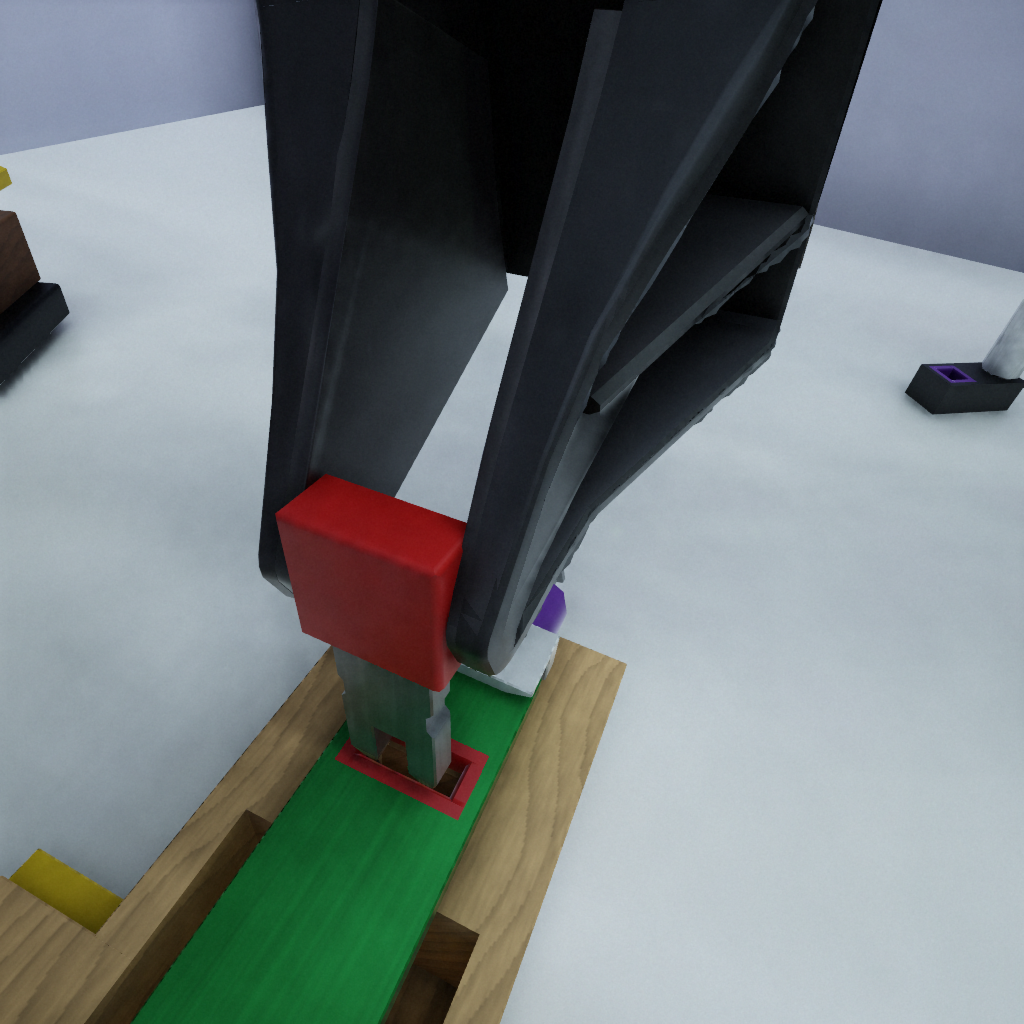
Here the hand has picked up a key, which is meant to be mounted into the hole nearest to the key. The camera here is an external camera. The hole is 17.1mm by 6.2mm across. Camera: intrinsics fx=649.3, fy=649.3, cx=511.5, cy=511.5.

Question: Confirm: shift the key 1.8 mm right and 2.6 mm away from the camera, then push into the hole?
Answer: No. Swing the key's top 3° right and 4° toward the camera, pivoting on its leading end. Roll it 3° counterclockwise, as seen from its top. Then make that move, and guide it straight in.
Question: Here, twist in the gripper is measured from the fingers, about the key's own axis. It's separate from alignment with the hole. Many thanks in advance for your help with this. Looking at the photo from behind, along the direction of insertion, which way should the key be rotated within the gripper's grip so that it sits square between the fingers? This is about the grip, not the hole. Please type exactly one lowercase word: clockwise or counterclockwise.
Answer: counterclockwise
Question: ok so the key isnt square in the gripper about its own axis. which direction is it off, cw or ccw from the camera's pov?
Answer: cw
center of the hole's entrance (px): [413, 757]
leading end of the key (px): [402, 765]
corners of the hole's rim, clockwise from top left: [378, 720], [468, 763], [450, 797], [357, 752]
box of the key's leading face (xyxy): [359, 739, 445, 793]
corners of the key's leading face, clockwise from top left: [371, 739], [445, 775], [434, 793], [359, 755]
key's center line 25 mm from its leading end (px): [391, 668]
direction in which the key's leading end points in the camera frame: [-0.05, 0.78, 0.62]
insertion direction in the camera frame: [-0.11, 0.74, 0.66]
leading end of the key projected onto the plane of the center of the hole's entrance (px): [402, 772]
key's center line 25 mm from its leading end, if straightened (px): [401, 677]
